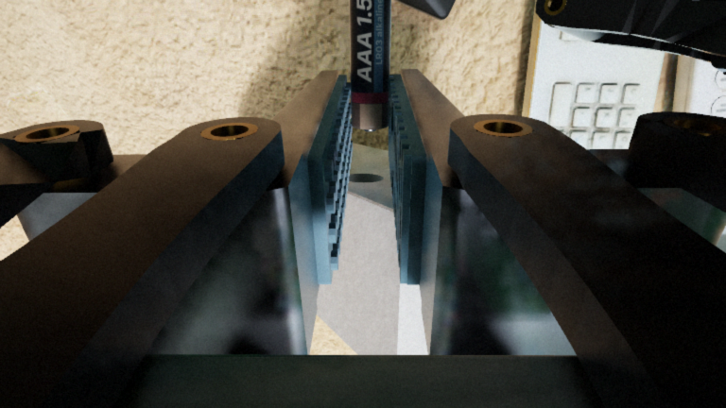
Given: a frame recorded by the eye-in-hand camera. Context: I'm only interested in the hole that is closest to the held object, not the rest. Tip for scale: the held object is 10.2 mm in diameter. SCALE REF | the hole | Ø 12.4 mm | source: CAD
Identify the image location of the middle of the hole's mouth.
(363, 177)
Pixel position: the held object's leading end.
(370, 130)
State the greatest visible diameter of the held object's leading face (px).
37
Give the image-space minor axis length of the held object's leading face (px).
7
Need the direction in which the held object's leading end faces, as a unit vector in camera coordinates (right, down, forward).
[0.00, 0.93, 0.36]
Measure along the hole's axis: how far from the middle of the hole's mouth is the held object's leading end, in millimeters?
14.8 mm
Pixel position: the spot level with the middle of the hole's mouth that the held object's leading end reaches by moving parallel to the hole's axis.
(369, 183)
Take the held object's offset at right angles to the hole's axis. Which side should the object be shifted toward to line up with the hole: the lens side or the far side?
the far side
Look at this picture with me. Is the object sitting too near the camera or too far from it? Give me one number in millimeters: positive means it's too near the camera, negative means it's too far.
+7.4 mm
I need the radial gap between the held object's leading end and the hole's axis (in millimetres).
7.6
